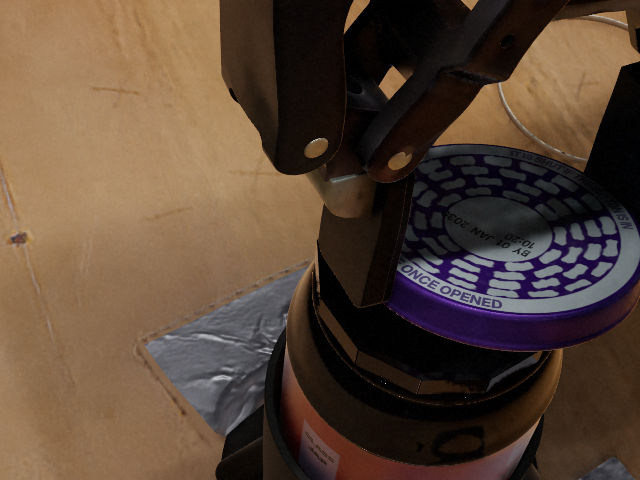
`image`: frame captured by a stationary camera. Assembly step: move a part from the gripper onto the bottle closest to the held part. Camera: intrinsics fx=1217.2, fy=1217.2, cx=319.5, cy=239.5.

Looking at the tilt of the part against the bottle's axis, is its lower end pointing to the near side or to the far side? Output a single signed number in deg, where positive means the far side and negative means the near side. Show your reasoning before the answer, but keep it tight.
If it were straight, the part would be seen about 34° from end-on
It's seen about 54° from end-on
Its back end leans 54 - 34 = 20° to the far side, so its lower end points to the near side
Answer: -20

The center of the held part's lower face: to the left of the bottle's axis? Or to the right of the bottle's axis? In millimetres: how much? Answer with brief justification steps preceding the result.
Lower end at (492, 253), bottle at (442, 267)
Gap along the axis ≈ 11.7 mm
Pushed straight on, it lands at (483, 279)
Its miss has a component of 42.9 px right
Scale that way ≈ 4.26 px/mm
Offset = 42.9 / 4.26 = 10.1 mm
Answer: Right, 10.1 mm

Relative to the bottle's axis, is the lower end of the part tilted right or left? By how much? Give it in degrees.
Right, 5 deg
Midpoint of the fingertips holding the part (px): (485, 261)
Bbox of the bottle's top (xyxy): [317, 166, 567, 380]
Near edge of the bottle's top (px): (405, 375)
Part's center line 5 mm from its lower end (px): (496, 235)
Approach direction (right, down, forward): [-0.07, 0.54, 0.84]
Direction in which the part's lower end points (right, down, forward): [-0.08, 0.80, 0.60]
